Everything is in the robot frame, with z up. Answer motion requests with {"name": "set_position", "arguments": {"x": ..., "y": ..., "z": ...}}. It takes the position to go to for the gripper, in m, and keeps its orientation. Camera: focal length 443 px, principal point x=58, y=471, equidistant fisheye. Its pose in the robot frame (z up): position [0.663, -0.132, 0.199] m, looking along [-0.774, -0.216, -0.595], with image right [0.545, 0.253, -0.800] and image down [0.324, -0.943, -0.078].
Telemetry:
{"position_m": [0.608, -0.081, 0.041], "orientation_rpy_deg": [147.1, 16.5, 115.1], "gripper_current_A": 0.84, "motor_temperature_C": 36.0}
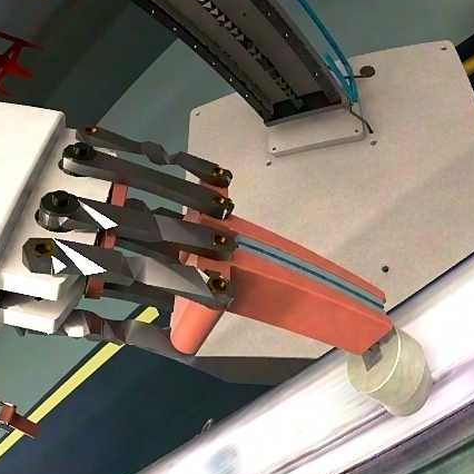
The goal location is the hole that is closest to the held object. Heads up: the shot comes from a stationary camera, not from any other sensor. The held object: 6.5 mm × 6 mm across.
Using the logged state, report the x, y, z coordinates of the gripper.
[0.608, -0.081, 0.041]
